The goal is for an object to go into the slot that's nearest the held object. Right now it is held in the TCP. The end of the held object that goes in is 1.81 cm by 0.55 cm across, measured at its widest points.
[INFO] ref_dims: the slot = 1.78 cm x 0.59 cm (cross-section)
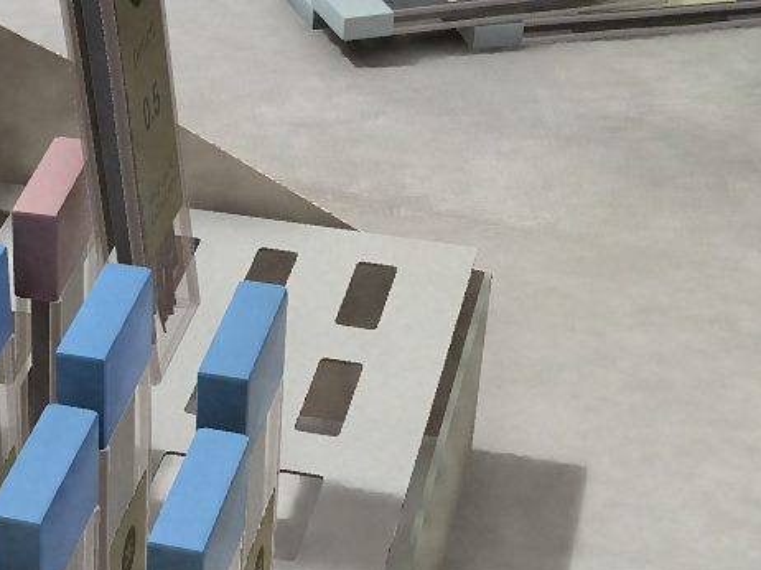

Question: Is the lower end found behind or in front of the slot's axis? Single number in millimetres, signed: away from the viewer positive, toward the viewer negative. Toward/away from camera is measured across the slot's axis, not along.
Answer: 0.6

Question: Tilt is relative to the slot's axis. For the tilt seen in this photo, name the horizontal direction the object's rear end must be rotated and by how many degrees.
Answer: Right, 7°

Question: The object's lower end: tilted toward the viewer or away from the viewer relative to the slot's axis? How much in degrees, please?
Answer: 1 deg toward

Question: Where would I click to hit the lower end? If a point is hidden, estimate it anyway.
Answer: (158, 344)

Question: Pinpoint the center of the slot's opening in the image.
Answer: (170, 494)

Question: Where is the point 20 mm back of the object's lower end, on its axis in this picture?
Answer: (138, 185)

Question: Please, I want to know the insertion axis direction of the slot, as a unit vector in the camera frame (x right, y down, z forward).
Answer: [-0.03, 0.82, 0.58]

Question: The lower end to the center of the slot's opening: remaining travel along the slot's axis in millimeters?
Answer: 20.4 mm

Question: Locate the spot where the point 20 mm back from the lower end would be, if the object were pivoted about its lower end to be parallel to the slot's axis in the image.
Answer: (161, 186)

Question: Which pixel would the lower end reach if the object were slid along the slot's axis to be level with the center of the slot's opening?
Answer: (156, 491)
